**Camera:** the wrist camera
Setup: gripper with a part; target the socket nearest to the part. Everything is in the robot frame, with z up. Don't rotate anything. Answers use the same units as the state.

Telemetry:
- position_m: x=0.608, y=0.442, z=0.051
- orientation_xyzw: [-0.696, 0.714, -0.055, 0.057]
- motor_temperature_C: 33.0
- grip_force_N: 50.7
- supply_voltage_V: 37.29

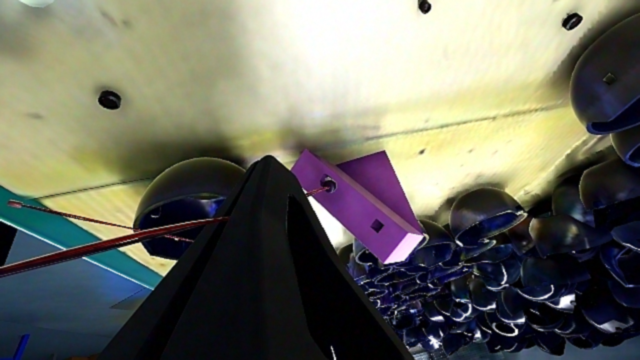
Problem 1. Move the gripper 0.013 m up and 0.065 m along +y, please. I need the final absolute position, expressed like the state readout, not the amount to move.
x=0.608, y=0.507, z=0.064
